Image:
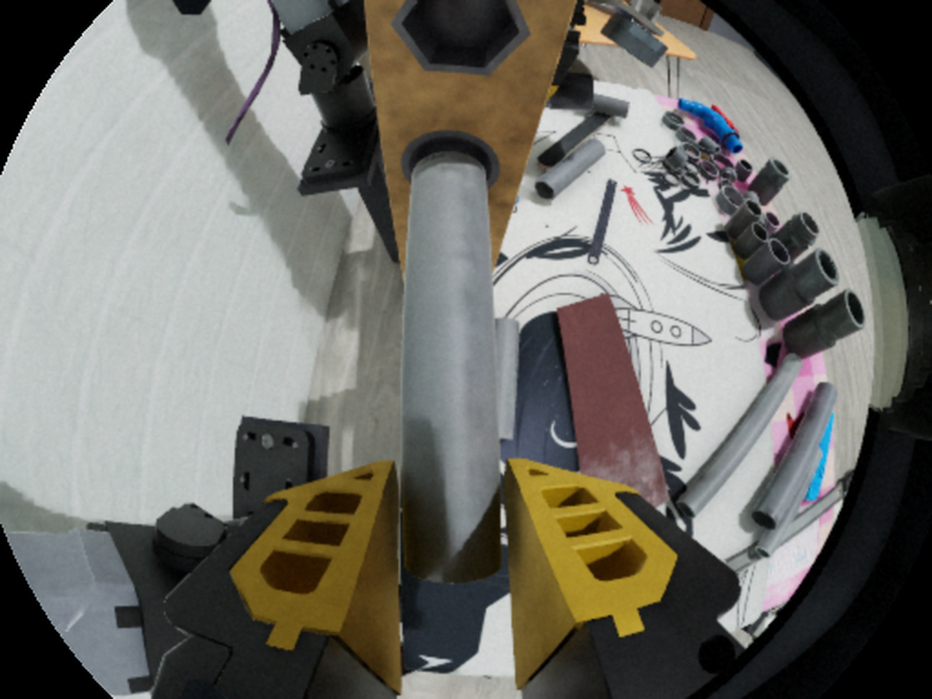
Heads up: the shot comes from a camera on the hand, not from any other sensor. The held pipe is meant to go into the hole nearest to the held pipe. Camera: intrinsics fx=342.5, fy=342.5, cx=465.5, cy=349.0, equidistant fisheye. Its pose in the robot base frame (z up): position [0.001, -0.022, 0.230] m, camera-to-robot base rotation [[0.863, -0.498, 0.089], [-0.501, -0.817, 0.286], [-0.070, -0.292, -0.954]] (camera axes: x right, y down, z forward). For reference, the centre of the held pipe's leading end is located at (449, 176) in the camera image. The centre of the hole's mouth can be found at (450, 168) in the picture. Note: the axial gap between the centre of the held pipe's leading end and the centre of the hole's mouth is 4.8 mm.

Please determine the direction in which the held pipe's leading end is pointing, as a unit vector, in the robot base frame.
[0.49, 0.87, 0.04]

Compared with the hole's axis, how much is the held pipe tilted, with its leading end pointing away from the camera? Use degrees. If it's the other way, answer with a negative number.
-1

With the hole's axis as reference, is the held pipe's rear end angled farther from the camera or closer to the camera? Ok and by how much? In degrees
farther, 1°

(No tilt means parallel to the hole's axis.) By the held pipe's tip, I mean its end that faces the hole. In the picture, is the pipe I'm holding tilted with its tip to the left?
Yes

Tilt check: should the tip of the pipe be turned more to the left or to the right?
right

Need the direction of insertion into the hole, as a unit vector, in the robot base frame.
[0.56, 0.83, 0.00]
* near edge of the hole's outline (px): (454, 137)
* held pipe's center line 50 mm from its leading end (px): (448, 303)
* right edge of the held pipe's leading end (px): (485, 179)
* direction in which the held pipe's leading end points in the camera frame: [-0.02, -0.97, 0.25]
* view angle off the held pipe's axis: 47°
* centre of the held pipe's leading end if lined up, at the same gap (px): (448, 176)
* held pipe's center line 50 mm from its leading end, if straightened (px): (433, 300)
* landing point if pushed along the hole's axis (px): (450, 168)
